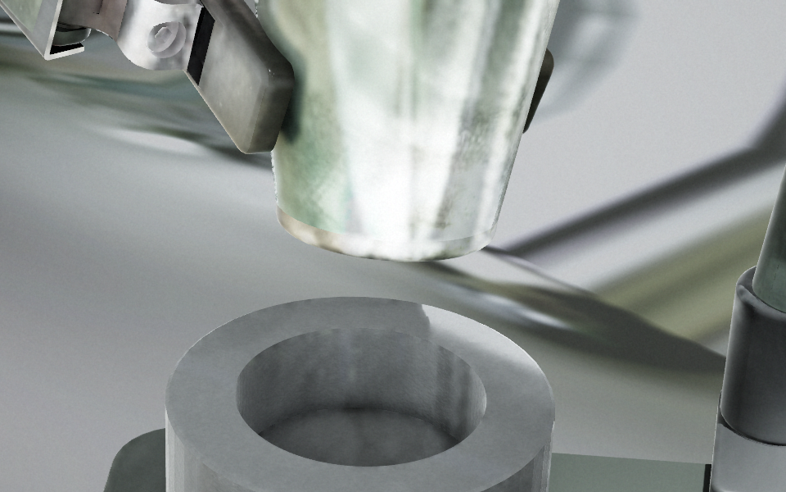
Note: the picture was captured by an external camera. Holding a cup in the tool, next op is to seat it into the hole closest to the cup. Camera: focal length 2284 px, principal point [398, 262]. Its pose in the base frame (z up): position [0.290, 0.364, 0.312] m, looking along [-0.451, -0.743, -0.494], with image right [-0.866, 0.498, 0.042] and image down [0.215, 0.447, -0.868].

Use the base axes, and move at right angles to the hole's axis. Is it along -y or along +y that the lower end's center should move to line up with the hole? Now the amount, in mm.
+y, 10.0 mm
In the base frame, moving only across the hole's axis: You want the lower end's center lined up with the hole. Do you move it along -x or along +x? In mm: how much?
+x, 10.2 mm
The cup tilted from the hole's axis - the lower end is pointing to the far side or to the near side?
near side
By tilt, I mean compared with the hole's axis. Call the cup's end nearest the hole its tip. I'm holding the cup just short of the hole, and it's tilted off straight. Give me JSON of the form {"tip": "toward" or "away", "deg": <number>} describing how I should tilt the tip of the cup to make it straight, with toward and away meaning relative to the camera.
{"tip": "away", "deg": 11}
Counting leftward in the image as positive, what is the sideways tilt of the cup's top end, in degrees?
-2°
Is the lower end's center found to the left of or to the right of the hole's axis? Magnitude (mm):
right, 3.7 mm
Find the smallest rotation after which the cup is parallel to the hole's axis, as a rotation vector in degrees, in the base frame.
[-8, 8, 0]
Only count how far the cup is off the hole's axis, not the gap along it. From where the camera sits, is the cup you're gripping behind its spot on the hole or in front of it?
Behind
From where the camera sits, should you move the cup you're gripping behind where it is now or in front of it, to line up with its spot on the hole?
In front
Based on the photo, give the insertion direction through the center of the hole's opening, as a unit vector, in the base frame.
[0.00, 0.00, -1.00]
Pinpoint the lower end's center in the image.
[385, 228]
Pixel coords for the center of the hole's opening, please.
[360, 393]
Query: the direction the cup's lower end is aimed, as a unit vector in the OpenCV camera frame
[-0.09, 0.94, 0.32]
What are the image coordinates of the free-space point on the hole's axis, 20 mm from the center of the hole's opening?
[364, 314]
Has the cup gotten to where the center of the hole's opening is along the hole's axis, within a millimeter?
no
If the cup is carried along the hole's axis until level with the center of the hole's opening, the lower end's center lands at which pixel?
[379, 360]
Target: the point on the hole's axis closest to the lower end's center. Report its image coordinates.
[366, 259]
